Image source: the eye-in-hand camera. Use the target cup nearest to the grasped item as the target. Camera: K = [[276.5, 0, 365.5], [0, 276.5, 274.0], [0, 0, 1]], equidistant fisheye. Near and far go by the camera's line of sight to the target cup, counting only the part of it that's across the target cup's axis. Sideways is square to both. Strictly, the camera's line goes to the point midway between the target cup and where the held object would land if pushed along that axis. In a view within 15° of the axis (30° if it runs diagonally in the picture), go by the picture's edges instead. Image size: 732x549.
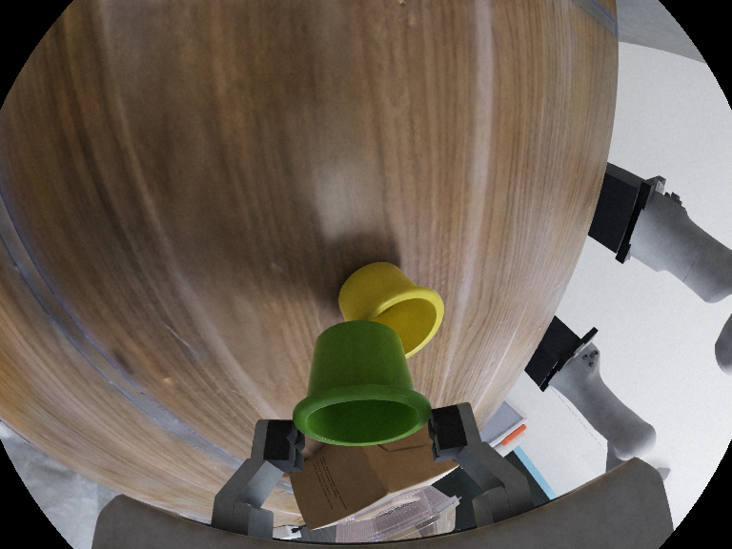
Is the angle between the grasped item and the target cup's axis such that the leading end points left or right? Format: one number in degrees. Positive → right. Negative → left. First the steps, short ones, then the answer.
Leading end at (358, 350)
30 mm back along its center line: (361, 410)
If it were straight, that would be at (387, 405)
The difference has a component of 23.8 px left
At about 2.6 px/mm, that's 23.8 / 2.6 = 9.2 mm
Its tail end leans asin(9.2 / 30) = 18° that way, so its leading end points right
=> 18
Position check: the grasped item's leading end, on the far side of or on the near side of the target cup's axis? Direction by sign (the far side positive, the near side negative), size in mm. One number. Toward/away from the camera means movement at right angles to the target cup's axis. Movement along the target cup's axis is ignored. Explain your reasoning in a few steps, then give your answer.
Leading end at (358, 350), target cup at (400, 333)
Gap along the axis ≈ 7.5 mm
Pushed straight in, it lands at (351, 338)
Its miss has a component of 20.7 px to the near side
Scale that way ≈ 1.21 px/mm
Offset = 20.7 / 1.21 = 17.1 mm
=> -17.1
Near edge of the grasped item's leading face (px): (339, 322)
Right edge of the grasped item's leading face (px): (399, 336)
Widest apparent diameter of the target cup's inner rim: 87 px
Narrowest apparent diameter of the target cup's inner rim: 49 px
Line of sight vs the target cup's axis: 56°
